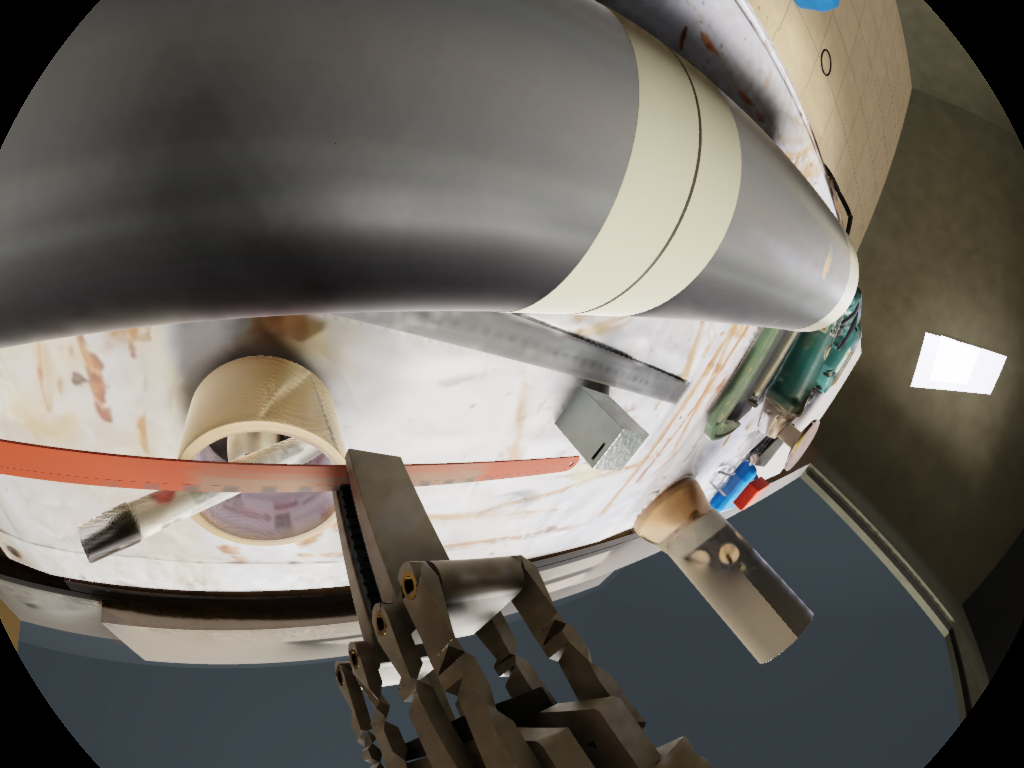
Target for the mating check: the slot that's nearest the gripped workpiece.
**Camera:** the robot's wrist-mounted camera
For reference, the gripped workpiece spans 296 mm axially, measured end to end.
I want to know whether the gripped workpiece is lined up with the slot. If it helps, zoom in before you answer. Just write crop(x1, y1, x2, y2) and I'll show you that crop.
crop(530, 430, 640, 540)
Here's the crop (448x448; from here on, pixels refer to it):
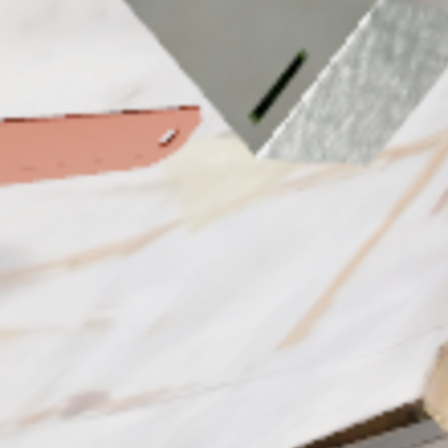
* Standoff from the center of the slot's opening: 25.0 mm
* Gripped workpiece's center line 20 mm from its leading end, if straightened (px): [107, 126]
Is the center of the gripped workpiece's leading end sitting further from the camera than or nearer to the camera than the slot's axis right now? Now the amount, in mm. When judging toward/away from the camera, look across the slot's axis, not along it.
1.3 mm nearer
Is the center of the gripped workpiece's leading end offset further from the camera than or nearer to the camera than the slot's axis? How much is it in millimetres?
1.3 mm nearer
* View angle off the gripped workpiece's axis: 30°
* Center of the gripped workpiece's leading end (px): [189, 133]
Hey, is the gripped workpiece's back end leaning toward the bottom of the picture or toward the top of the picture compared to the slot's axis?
Down
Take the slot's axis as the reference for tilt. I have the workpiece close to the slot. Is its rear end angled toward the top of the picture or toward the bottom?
Bottom
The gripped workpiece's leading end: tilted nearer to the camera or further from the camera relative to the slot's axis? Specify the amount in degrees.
9° further
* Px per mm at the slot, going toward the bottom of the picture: 5.9
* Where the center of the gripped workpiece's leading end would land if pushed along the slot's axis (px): [278, 140]
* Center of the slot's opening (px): [278, 87]
